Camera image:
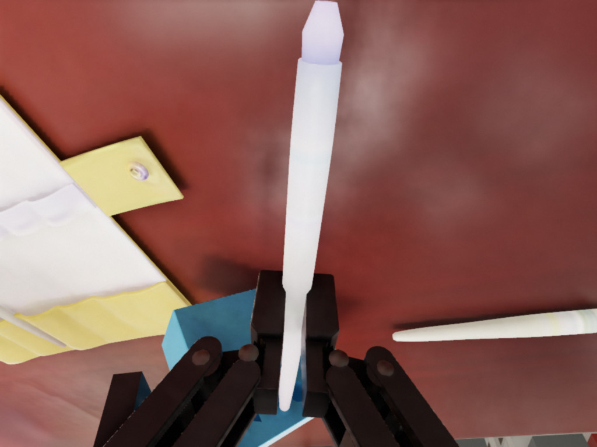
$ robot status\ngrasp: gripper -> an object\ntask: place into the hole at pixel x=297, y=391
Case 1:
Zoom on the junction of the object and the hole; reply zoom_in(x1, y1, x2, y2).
zoom_in(250, 347, 350, 447)
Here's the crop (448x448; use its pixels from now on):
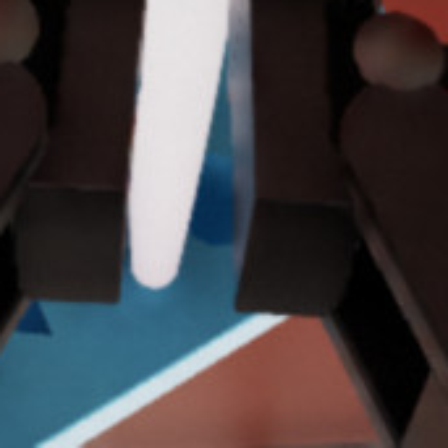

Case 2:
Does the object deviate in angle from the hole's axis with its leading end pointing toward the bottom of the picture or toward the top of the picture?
Down

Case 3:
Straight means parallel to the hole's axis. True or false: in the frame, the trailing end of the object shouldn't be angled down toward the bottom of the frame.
False

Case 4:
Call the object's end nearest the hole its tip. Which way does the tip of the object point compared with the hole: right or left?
Right

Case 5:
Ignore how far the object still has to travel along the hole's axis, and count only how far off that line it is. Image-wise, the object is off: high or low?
Low

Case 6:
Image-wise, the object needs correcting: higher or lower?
Higher
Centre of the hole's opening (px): [213, 198]
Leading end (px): [154, 269]
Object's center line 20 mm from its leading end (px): [164, 175]

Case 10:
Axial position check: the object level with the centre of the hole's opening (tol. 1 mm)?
Yes
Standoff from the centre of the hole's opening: 0.4 mm
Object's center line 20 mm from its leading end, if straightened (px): [241, 190]
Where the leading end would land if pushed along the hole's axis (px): [152, 270]
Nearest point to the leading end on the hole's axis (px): [215, 196]
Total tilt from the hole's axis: 20°
